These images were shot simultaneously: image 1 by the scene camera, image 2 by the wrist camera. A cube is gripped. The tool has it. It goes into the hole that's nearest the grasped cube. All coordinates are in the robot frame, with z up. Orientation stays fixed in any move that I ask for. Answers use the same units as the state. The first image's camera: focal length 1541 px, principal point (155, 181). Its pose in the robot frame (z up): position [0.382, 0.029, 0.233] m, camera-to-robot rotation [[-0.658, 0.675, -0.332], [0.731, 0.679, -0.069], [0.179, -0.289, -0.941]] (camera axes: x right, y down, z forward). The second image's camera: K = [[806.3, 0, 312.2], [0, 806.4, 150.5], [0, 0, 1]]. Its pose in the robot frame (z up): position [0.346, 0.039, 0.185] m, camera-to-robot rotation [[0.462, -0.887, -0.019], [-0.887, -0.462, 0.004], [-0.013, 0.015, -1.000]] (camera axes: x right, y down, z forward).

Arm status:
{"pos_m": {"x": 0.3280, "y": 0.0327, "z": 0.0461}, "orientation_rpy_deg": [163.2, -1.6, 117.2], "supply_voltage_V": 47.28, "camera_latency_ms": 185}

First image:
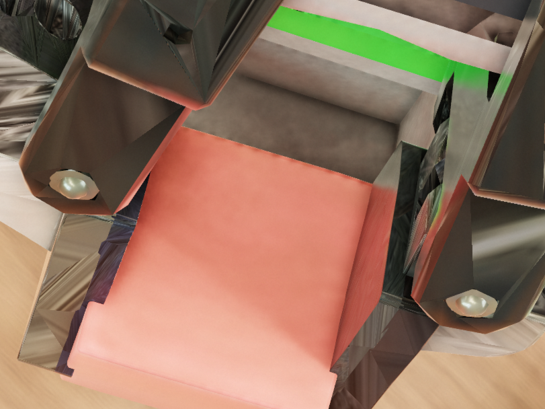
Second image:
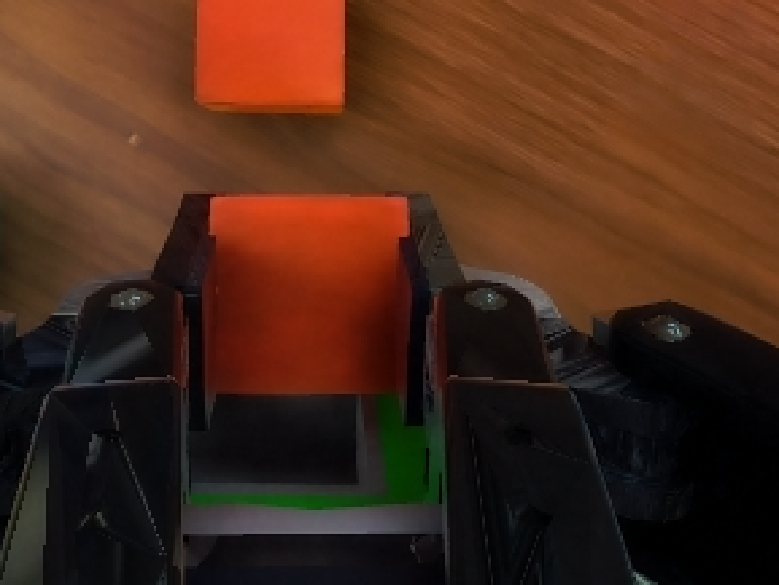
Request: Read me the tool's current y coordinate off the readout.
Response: 0.0327
